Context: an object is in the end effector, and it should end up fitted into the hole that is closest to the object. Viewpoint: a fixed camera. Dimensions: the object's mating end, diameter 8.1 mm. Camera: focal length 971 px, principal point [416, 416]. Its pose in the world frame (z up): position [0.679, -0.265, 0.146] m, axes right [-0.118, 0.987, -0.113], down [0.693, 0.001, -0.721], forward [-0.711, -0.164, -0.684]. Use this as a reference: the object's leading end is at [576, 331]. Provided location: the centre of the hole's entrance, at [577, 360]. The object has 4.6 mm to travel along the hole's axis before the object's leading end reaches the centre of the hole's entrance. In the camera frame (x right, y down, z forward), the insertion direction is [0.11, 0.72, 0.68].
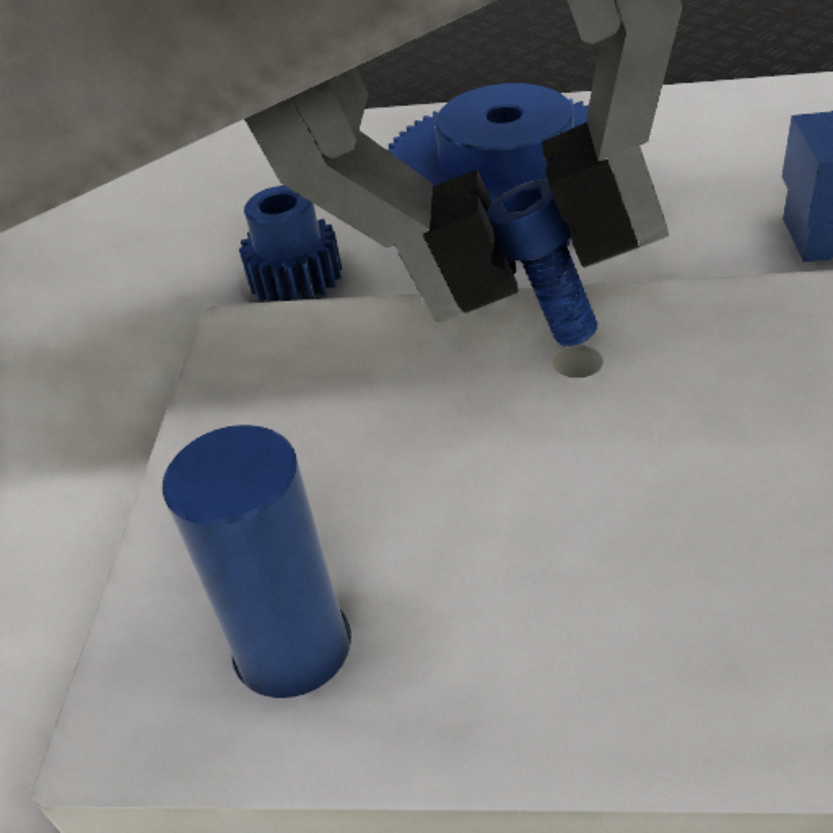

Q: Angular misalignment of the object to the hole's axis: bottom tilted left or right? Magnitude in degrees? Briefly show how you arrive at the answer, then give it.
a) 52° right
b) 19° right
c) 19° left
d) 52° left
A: Bottom at [576, 331]
20 mm back along its center line: [537, 239]
If it were straight, that would be at [576, 237]
The difference has a component of 38.5 px left
At about 6.06 px/mm, that's 38.5 / 6.06 = 6.4 mm
Its upper end leans asin(6.4 / 20) = 19° that way, so its bottom points right
Final answer: b
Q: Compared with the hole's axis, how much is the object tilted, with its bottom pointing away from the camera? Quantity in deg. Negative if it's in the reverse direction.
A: -5
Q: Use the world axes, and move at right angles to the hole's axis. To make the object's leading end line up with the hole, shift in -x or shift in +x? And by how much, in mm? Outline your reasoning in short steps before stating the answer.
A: Move right ≈ 0.2 mm, along [0.00, 1.00, 0.00]
Move away from the camera ≈ -2.6 mm, along [-1.00, 0.00, 0.00]
x: 0.2 × 0.0 + -2.6 × -1.0 = 2.6 mm
Final answer: +x, 2.6 mm
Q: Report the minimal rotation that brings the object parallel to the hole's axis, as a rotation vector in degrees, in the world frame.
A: [-19, 4, 0]
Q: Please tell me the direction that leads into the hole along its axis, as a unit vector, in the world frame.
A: [0.00, 0.00, -1.00]
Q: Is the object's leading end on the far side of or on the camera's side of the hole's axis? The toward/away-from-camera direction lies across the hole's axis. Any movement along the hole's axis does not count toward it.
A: far side
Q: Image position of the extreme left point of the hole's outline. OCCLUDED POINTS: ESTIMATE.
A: [552, 361]
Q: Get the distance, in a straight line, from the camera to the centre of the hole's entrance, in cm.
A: 17.8 cm
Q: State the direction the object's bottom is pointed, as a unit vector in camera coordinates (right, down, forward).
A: [0.41, 0.73, 0.54]
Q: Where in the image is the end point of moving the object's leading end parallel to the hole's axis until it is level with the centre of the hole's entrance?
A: [576, 351]
